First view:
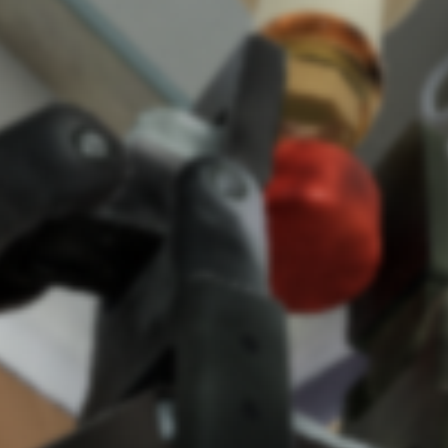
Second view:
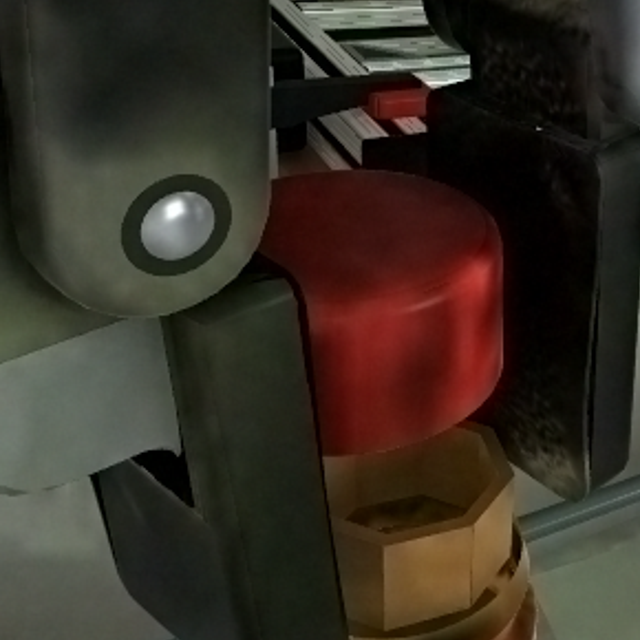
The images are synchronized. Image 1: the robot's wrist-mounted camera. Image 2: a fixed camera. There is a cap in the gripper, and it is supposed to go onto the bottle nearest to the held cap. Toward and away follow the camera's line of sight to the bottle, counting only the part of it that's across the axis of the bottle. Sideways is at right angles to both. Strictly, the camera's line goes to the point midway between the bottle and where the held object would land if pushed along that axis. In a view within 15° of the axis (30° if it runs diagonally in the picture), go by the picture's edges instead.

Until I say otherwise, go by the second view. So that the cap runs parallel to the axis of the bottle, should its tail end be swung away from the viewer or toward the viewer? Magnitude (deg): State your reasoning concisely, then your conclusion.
If it were straight, the cap would be seen about 55° from end-on
It's seen about 55° from end-on
Its tail end leans 55 - 55 = 0°
Answer: 0°
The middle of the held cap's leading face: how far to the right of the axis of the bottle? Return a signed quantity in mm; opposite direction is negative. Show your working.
Leading end at (357, 366), bottle at (405, 471)
Gap along the axis ≈ 12.3 mm
Pushed straight on, it lands at (360, 475)
Its miss has a component of 45.3 px to the left
Scale that way ≈ 11.62 px/mm
Offset = 45.3 / 11.62 = 3.9 mm
Answer: -3.9
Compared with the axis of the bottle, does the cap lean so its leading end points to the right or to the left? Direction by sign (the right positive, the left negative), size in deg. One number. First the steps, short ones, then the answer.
Leading end at (357, 366)
10 mm back along its center line: (349, 268)
If it were straight, that would be at (354, 267)
The difference has a component of 5.1 px to the left
At about 13.07 px/mm, that's 5.1 / 13.07 = 0.4 mm
Its tail end leans asin(0.4 / 10) = 2° that way, so its leading end points to the right
Answer: 2
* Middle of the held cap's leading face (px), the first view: (302, 202)
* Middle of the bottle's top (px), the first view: (298, 141)
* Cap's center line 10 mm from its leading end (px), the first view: (298, 242)
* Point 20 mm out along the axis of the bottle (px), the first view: (287, 212)
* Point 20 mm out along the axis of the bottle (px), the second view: (404, 289)
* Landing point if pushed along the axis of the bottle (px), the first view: (308, 159)
